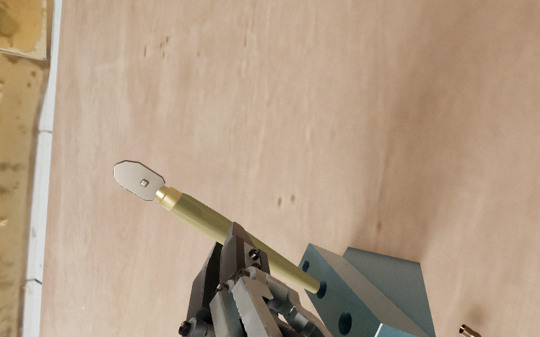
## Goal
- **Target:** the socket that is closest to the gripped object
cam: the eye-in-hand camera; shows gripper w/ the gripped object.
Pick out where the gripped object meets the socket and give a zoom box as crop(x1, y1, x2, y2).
crop(260, 237, 360, 337)
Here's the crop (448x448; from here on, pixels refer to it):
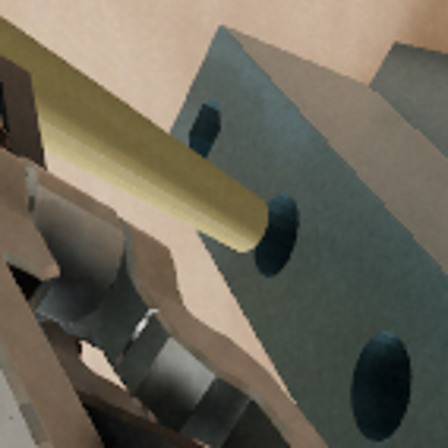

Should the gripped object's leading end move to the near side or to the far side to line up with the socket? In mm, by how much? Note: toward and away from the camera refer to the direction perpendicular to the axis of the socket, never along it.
far side, 1.9 mm

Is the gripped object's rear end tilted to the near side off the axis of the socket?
yes

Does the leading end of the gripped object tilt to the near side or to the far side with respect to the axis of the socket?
far side

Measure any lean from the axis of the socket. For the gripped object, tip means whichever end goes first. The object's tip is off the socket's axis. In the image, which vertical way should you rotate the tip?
Up

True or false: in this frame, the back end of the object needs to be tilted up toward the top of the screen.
False

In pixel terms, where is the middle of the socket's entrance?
(275, 234)

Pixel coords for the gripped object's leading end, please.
(248, 224)

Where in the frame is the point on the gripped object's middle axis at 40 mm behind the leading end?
(56, 106)

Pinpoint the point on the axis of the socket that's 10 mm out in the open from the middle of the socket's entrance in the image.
(222, 214)

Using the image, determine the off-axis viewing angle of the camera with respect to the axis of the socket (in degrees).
61 degrees

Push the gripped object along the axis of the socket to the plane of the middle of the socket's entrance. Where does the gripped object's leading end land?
(281, 237)

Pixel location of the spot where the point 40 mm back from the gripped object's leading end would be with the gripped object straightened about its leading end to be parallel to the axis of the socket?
(22, 138)

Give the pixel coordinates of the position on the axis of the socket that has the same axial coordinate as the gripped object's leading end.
(243, 222)

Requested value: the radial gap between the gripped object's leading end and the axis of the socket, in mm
1.9 mm
